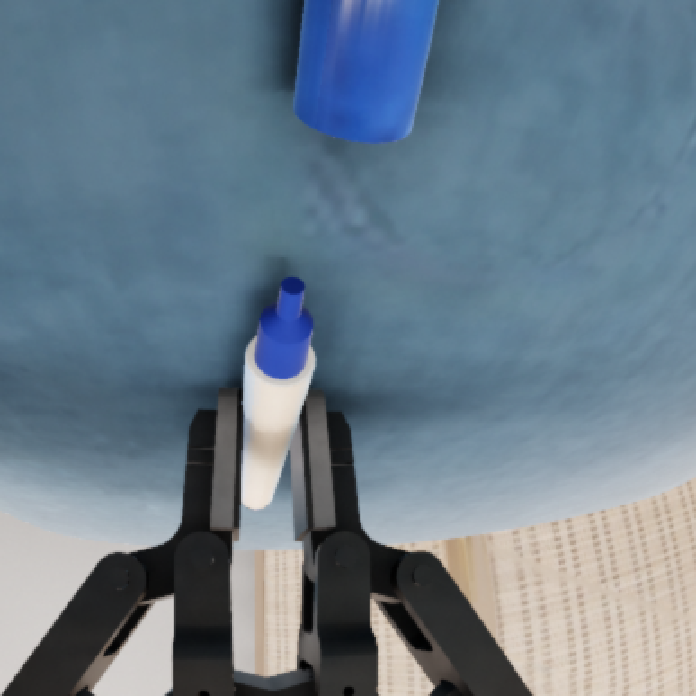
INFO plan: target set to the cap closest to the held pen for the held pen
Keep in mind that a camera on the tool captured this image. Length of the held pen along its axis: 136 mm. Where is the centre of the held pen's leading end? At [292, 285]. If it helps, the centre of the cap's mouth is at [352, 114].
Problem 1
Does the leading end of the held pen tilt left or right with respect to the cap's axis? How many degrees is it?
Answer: 1° right
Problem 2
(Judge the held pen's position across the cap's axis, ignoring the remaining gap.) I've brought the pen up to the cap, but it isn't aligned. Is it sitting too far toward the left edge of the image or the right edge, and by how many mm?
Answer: The left edge, 4.5 mm
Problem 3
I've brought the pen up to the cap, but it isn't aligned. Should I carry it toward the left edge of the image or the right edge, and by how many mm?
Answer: The right edge, 4.5 mm
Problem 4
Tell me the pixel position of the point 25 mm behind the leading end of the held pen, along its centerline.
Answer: [279, 364]
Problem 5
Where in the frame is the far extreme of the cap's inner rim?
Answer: [353, 94]
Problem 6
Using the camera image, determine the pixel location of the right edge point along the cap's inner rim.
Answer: [407, 125]
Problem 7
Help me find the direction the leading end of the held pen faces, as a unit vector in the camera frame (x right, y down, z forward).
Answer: [0.04, -0.55, -0.83]
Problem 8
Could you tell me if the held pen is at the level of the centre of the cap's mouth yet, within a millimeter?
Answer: No
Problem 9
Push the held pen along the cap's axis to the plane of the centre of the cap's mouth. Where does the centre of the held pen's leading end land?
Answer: [315, 108]
